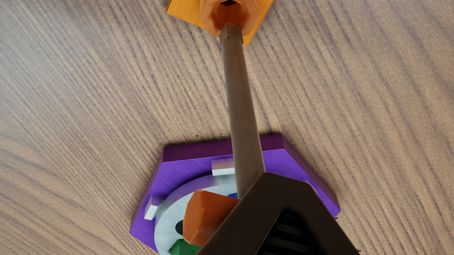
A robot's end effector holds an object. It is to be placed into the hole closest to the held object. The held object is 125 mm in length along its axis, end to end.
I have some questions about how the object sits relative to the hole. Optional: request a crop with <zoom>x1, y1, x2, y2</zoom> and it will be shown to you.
<zoom>170, 0, 270, 100</zoom>
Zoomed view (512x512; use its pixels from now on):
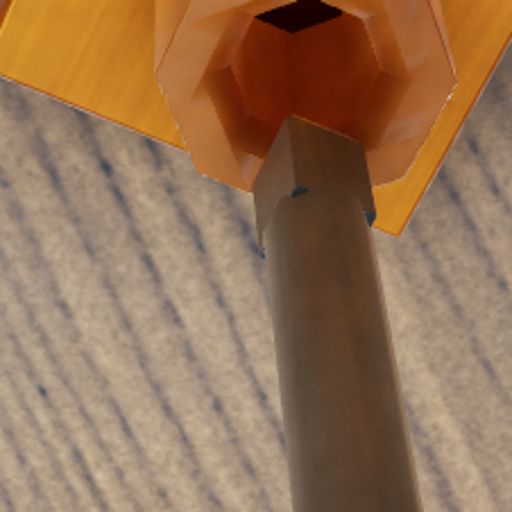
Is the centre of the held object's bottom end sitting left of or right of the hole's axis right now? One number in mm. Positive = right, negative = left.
-0.7
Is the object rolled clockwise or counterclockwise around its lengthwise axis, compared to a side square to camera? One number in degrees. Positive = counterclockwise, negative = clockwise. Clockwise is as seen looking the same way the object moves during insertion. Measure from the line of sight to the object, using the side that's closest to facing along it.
-32
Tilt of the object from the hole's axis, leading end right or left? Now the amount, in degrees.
Left, 1 deg
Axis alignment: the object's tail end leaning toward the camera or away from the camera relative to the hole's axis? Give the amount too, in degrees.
0 deg
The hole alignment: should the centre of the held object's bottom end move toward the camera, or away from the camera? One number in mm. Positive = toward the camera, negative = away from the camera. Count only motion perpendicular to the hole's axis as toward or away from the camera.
+5.6
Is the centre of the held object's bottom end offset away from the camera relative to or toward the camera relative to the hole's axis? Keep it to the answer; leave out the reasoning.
Away
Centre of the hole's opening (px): x=306, y=79
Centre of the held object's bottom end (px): x=305, y=151
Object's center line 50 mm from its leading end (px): x=350, y=458
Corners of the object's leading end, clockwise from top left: x=287, y=106, x=355, y=133, x=324, y=195, x=256, y=169
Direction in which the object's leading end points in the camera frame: [-0.06, -0.64, 0.77]
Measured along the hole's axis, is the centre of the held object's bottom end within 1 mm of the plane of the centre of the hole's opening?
No
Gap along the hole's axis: 3.2 mm
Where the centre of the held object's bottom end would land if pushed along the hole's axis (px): x=304, y=135
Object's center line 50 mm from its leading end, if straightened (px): x=336, y=457
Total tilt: 1 deg
